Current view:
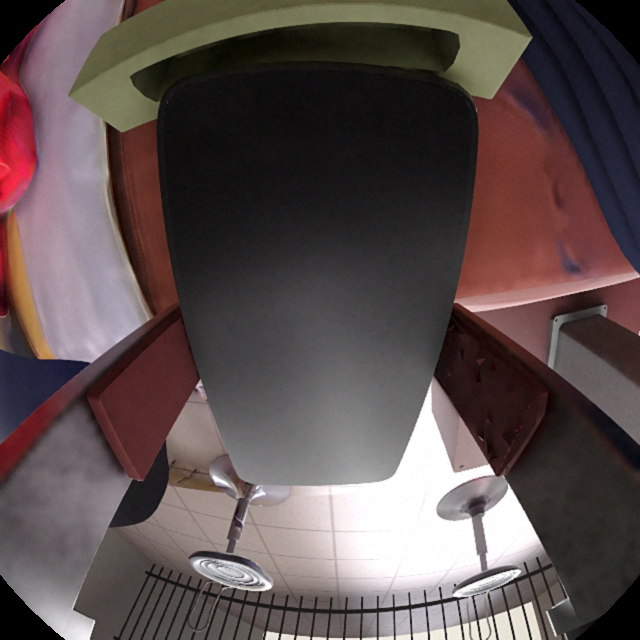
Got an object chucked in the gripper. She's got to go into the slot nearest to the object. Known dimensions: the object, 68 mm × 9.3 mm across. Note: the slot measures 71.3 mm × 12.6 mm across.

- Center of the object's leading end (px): (319, 64)
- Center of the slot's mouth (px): (282, 49)
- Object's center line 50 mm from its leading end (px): (317, 287)
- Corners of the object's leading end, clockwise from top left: (170, 76), (466, 81), (451, 87), (184, 84)
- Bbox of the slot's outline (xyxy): [124, 34, 465, 103]
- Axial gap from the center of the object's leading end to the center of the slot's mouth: 4 mm
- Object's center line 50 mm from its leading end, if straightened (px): (319, 314)
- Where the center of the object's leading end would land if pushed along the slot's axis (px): (319, 54)
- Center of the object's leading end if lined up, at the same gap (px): (281, 59)

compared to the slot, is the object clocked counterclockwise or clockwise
clockwise

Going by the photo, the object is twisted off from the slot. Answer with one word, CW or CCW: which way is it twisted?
CW

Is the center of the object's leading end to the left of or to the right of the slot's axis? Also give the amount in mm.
Right, 8 mm

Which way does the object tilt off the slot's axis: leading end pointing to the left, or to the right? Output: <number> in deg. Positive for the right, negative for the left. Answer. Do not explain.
-2

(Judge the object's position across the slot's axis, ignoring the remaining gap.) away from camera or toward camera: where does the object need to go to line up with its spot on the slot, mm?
toward camera, 1 mm

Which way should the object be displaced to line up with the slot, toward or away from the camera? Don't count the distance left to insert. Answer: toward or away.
toward

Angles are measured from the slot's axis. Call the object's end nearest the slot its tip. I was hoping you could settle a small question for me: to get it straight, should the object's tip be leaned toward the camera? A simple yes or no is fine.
No
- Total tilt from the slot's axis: 27°
